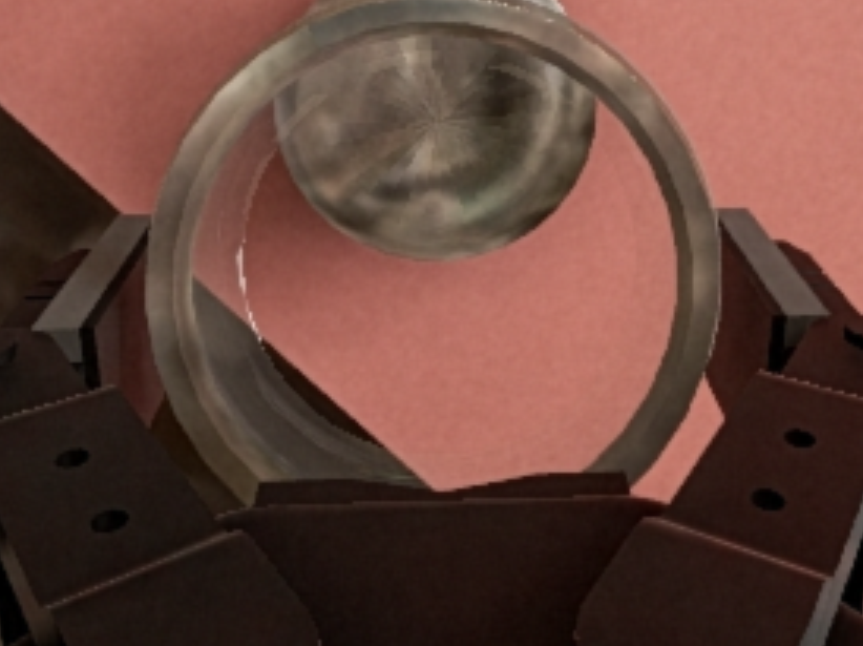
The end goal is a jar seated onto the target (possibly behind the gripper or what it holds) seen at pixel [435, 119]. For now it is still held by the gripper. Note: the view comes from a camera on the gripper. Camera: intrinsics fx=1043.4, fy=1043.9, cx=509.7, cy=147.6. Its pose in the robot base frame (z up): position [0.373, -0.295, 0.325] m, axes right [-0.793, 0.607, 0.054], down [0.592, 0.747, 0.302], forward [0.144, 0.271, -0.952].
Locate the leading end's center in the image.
(441, 256)
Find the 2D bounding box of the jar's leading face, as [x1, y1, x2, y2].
[233, 52, 644, 464]
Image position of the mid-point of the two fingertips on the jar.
(440, 267)
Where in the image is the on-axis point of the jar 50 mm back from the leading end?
(438, 272)
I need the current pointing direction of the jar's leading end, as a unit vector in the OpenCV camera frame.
[-0.06, 0.06, 1.00]
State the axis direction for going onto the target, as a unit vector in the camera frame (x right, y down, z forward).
[-0.05, -0.30, 0.95]
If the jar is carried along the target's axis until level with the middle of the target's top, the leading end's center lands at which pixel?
(443, 170)
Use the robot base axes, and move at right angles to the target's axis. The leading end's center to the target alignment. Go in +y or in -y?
-y
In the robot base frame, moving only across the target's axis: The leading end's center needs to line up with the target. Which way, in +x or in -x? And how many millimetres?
-x, 5.8 mm
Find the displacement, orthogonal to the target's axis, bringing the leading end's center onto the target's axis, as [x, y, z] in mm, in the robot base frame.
[-5.8, -10.1, 0.0]
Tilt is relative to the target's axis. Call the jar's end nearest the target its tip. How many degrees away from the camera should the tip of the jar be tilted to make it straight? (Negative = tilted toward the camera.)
-21°
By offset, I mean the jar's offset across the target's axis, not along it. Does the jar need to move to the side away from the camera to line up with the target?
No
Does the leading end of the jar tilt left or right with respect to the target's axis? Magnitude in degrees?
Right, 1 degree
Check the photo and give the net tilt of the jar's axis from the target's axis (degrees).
21 degrees
